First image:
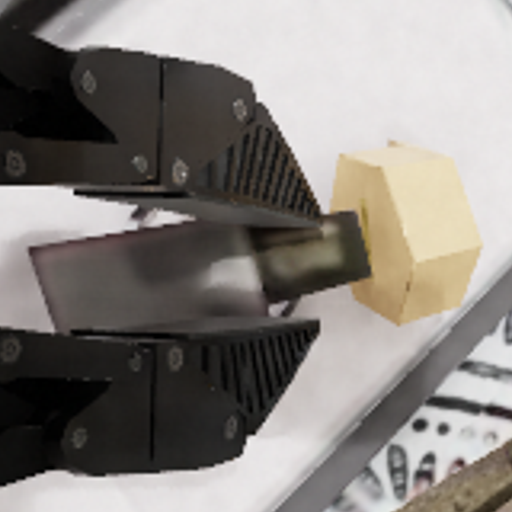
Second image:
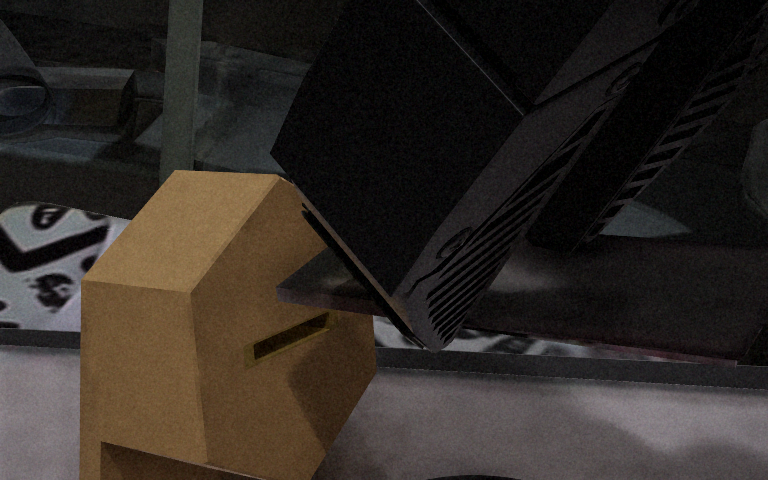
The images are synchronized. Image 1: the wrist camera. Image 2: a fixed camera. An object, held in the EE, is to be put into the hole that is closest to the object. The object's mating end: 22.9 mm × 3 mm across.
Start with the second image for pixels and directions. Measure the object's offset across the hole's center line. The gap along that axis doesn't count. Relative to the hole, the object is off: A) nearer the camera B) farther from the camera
A
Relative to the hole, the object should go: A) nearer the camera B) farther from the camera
B
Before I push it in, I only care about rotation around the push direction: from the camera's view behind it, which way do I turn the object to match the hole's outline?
Clockwise
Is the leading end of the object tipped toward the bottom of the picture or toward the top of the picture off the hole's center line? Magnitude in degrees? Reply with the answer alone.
1° down
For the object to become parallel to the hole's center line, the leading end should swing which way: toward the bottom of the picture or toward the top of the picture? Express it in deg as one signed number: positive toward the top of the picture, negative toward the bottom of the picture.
1
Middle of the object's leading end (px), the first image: [364, 242]
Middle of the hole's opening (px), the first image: [366, 239]
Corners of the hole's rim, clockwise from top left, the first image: [360, 205], [366, 207], [372, 273], [367, 270]
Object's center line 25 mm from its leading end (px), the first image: [289, 260]
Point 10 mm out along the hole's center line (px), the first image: [339, 245]
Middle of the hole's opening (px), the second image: [293, 336]
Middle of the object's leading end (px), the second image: [307, 268]
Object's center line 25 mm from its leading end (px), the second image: [422, 277]
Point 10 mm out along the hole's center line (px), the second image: [334, 342]
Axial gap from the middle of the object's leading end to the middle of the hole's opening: 8.3 mm
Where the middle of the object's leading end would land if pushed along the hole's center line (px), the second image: [272, 264]
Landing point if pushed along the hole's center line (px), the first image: [387, 237]
